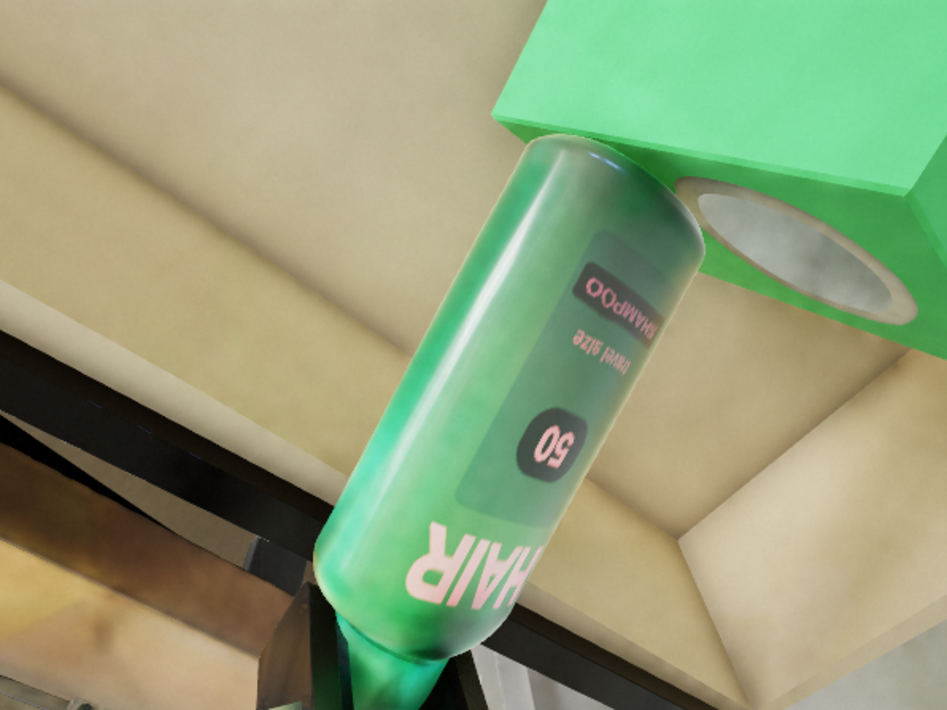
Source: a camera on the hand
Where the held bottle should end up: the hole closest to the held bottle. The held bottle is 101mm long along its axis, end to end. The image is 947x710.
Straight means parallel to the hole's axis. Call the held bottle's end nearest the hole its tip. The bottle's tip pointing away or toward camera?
away
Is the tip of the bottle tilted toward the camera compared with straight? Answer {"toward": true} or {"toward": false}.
{"toward": false}
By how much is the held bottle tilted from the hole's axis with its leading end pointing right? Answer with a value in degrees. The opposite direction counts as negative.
-2
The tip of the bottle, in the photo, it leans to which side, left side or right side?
left
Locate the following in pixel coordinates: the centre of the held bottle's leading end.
(627, 190)
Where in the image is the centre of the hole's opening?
(794, 257)
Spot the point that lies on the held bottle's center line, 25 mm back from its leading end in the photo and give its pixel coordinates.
(556, 322)
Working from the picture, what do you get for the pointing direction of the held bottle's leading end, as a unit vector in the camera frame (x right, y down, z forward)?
[0.47, -0.88, -0.09]
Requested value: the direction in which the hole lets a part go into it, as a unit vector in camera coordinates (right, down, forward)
[0.46, -0.87, -0.18]
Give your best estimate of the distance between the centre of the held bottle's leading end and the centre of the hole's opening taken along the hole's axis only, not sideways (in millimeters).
3.3
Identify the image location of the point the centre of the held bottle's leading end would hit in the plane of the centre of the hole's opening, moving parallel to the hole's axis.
(637, 172)
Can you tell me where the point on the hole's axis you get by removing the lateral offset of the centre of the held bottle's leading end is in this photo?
(783, 275)
